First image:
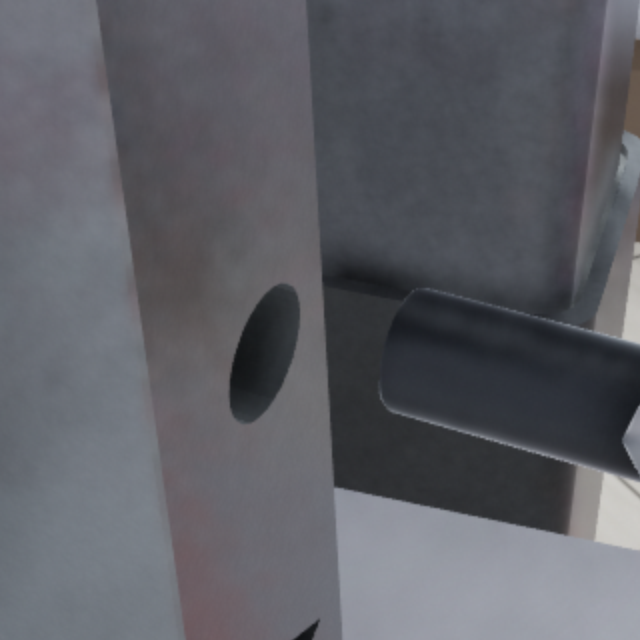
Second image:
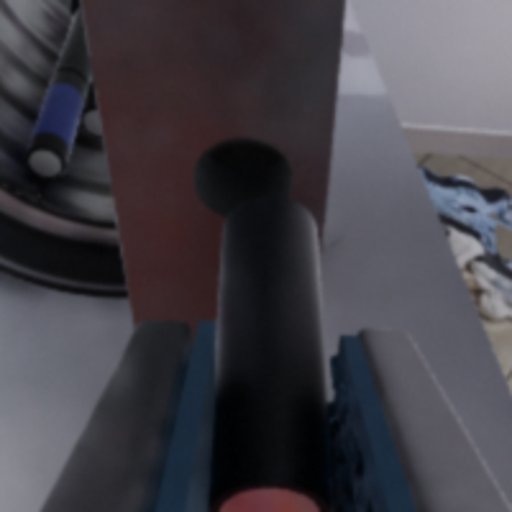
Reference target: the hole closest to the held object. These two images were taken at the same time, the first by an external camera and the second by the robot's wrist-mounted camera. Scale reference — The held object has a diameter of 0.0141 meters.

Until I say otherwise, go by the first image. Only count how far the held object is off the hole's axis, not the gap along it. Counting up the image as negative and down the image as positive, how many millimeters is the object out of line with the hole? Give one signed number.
-5.1 mm
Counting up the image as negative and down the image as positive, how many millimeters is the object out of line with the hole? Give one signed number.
-5.1 mm
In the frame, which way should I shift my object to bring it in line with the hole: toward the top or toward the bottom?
bottom
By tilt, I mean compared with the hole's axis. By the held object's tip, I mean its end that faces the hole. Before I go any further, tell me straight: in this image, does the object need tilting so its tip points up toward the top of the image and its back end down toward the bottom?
Yes
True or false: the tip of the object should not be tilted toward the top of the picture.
False
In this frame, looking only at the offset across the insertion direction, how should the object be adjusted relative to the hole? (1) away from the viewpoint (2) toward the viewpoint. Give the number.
2
